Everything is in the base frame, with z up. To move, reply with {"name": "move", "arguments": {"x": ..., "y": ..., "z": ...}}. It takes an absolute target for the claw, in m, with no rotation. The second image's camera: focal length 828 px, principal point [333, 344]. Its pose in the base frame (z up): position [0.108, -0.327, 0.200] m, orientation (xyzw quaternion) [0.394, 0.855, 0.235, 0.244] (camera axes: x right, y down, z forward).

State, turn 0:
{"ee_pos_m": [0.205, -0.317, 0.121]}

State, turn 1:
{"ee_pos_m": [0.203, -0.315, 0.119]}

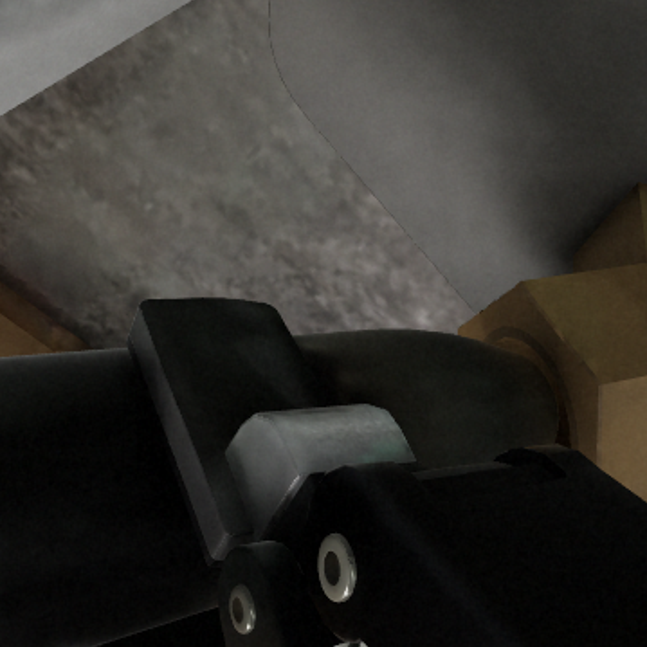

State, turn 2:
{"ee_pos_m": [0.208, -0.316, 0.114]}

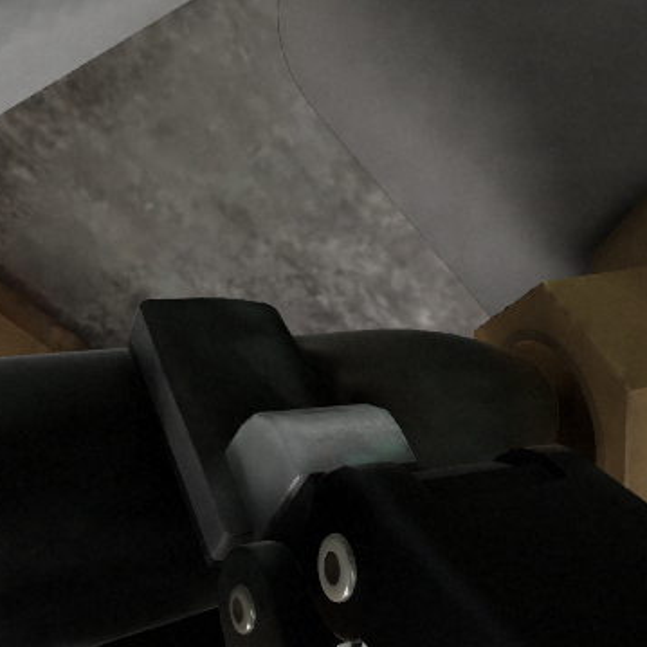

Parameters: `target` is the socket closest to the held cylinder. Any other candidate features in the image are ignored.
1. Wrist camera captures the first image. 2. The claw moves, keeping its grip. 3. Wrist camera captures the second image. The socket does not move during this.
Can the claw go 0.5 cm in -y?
{"name": "move", "arguments": {"x": 0.208, "y": -0.321, "z": 0.114}}
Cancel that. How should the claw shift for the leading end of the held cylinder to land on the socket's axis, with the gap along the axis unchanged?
{"name": "move", "arguments": {"x": 0.210, "y": -0.313, "z": 0.117}}
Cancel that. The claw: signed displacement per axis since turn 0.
[0.003, 0.001, -0.007]
